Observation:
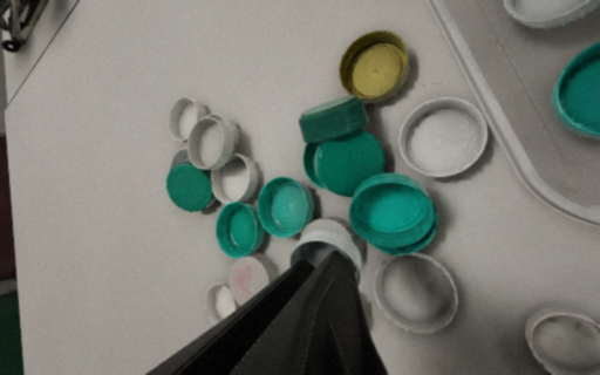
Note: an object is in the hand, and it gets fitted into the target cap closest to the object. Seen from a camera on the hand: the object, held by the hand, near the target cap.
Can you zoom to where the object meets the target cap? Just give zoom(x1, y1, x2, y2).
zoom(170, 80, 450, 360)
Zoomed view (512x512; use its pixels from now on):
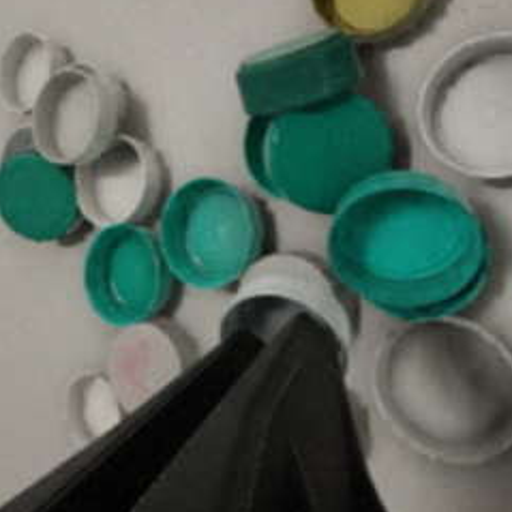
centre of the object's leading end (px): (291, 320)
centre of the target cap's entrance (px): (402, 251)
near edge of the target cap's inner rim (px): (410, 189)
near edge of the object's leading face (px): (292, 270)
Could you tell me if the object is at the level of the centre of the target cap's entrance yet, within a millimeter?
no
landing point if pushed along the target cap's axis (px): (309, 230)
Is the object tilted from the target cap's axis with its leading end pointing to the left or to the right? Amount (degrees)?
6 deg right
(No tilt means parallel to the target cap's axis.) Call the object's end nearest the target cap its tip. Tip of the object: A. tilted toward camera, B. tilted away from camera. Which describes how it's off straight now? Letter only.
B
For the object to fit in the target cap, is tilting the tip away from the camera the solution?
No
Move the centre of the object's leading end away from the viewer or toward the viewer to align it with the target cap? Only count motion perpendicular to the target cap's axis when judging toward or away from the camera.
away
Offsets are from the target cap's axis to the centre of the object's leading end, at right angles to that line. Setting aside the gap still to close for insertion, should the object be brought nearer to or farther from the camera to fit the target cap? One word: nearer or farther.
farther
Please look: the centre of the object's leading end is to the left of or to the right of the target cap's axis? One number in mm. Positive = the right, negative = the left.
-25.3
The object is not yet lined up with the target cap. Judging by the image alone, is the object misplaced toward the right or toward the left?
Toward the left
